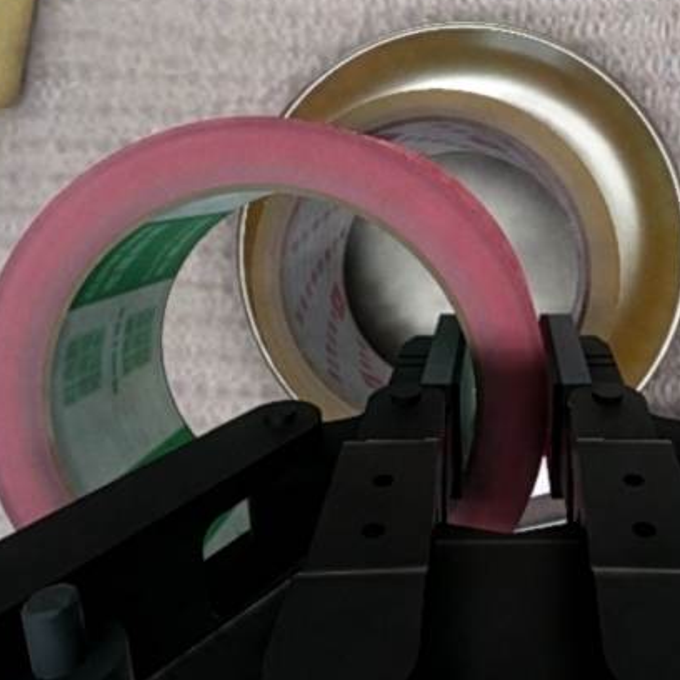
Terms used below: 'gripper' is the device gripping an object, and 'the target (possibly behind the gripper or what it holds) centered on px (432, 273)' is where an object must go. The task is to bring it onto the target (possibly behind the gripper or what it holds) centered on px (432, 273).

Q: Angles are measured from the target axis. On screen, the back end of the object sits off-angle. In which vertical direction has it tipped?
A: Down
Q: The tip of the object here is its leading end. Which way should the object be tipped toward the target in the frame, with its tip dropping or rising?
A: dropping
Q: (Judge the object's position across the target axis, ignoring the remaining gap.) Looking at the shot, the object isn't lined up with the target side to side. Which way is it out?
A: Left
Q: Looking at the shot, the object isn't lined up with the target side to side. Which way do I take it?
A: Right
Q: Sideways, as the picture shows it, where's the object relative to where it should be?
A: Too far left
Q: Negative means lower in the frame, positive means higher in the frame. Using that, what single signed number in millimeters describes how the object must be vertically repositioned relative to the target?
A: +17.1 mm
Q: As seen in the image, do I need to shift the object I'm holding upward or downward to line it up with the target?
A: upward
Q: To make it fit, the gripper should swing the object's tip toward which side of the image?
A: Right
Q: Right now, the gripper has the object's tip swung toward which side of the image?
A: Left
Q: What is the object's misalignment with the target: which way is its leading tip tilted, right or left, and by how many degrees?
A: Left, 4 degrees
